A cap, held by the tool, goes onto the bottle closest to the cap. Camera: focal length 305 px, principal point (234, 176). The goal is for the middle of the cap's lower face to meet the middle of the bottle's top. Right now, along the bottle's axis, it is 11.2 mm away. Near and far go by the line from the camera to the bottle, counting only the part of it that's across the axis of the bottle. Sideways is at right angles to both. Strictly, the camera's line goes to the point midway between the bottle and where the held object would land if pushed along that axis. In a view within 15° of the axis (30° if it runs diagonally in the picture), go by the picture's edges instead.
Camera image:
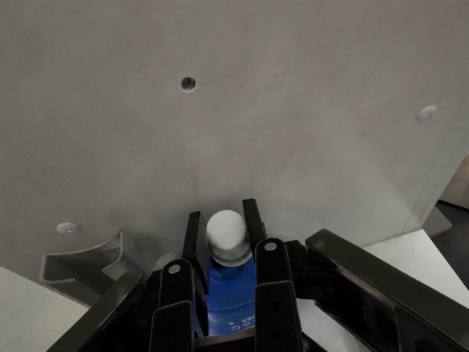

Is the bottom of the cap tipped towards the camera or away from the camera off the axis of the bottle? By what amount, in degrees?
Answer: away, 9°
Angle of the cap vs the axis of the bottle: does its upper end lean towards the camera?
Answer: yes
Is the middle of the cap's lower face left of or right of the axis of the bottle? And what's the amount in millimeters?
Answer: right, 8.2 mm
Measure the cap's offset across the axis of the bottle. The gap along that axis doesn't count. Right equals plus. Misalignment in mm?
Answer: 8.2 mm
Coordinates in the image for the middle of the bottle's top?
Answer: (221, 255)
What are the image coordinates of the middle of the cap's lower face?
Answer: (231, 243)
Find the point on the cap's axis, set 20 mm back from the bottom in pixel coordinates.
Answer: (226, 230)
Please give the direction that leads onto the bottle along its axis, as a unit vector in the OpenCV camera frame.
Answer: [0.19, 0.60, 0.78]
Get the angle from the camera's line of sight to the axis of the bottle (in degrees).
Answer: 27°
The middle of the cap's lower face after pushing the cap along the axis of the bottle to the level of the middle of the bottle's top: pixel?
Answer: (235, 251)
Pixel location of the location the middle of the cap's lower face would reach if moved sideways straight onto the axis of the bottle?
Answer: (216, 246)
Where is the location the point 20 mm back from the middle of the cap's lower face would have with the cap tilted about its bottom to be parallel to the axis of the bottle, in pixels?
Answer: (223, 225)
